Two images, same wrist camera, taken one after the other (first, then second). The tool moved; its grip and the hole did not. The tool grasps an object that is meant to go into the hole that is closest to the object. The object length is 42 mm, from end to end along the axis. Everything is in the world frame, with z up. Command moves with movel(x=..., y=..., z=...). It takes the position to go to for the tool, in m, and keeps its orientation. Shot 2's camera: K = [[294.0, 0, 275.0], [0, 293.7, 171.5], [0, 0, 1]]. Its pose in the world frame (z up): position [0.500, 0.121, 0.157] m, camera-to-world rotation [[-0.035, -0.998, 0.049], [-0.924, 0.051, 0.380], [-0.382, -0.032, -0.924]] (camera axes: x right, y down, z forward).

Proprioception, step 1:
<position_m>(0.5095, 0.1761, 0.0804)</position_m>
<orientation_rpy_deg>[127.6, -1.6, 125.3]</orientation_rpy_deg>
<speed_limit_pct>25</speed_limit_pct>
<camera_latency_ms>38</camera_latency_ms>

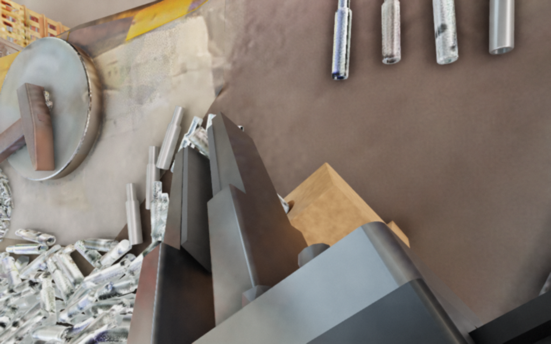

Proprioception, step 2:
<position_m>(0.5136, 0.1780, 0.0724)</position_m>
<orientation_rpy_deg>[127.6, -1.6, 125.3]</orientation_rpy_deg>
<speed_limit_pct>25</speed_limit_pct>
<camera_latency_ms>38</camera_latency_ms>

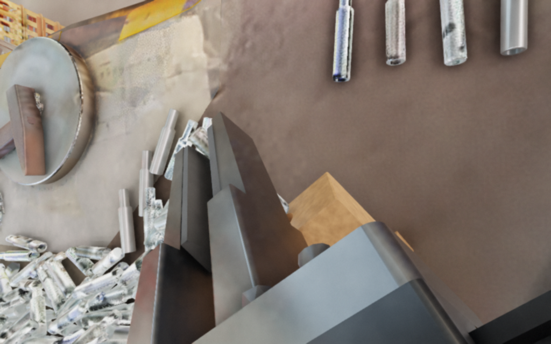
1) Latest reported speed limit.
25%
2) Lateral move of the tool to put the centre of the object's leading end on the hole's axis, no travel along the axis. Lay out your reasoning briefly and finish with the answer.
Now at (0.5136, 0.1780, 0.0724)
Move by (-0.0022, -0.0018, 0.0051)
x: 0.5136 - 0.0022 = 0.5114
y: 0.1780 - 0.0018 = 0.1762
z: 0.0724 + 0.0051 = 0.0775
Answer: movel(x=0.5114, y=0.1762, z=0.0775)
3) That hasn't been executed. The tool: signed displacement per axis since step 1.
(0.0041, 0.0019, -0.0080)
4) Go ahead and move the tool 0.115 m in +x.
movel(x=0.6286, y=0.1780, z=0.0724)
